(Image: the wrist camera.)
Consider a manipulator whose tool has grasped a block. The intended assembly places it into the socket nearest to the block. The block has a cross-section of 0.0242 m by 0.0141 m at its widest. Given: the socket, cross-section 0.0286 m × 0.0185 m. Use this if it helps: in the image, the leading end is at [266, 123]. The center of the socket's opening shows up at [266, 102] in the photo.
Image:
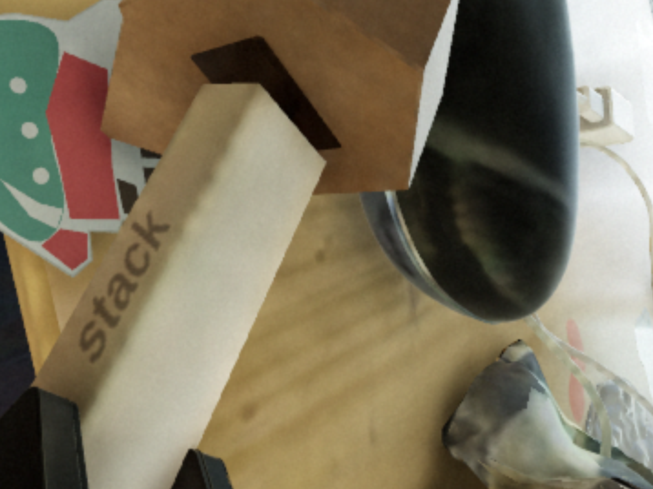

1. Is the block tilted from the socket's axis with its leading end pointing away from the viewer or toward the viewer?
Toward

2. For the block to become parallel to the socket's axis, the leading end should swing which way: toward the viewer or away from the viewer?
Away

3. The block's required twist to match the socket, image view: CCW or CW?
CCW

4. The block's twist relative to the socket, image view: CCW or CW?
CW

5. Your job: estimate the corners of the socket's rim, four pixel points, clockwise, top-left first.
[188, 55], [260, 34], [343, 147], [271, 155]

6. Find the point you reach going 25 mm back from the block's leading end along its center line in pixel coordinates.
[205, 243]

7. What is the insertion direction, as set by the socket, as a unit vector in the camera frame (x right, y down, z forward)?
[0.40, -0.76, 0.51]

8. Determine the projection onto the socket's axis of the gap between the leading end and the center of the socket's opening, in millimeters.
4.9

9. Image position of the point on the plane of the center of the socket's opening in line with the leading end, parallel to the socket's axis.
[277, 104]

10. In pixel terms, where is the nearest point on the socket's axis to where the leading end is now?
[256, 121]
